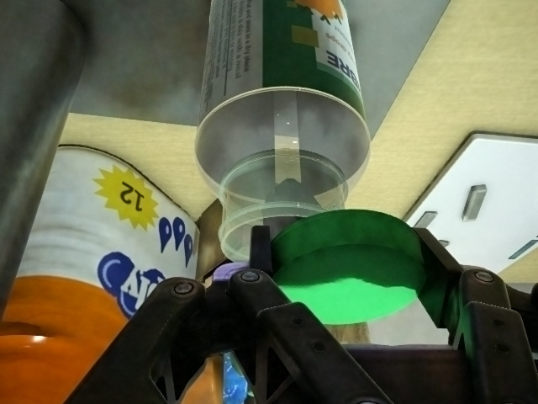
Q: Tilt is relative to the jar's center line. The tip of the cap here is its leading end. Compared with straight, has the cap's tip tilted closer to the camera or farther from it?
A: Farther from the camera.
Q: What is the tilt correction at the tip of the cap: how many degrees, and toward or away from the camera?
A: 9.0° toward the camera
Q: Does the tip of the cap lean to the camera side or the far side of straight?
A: It leans to the far side, by 9.0°.
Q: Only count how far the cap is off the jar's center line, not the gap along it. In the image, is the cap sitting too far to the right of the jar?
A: Yes
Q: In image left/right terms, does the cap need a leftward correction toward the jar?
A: Yes
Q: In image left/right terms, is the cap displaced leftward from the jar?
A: No
